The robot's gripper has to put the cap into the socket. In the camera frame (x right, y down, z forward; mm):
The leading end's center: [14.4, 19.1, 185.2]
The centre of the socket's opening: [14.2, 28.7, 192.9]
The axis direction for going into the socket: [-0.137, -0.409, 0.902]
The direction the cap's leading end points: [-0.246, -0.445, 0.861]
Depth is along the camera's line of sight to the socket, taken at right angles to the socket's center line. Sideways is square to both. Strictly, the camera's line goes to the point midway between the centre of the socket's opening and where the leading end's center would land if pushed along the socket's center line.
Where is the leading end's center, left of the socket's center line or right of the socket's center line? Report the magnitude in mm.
right, 3.9 mm
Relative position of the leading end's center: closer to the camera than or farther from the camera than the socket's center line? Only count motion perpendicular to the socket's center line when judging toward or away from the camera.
closer
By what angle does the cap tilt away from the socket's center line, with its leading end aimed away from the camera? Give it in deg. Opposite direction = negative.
-5
